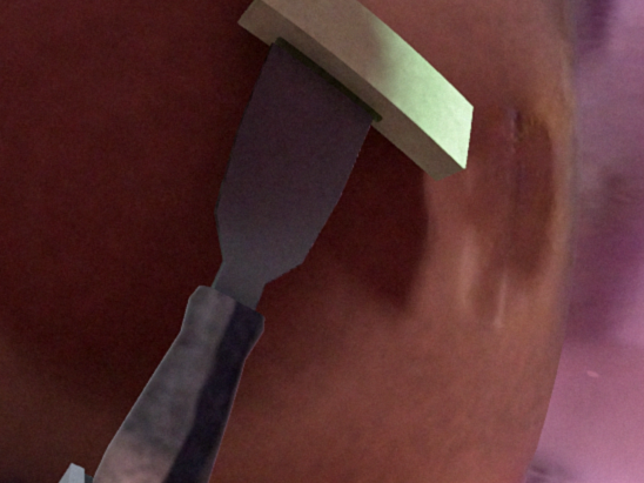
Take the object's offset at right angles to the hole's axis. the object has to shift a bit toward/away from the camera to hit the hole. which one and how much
away, 3 mm

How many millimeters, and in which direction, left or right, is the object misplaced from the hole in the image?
2 mm, left

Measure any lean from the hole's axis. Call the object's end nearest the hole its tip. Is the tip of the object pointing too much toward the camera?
Yes
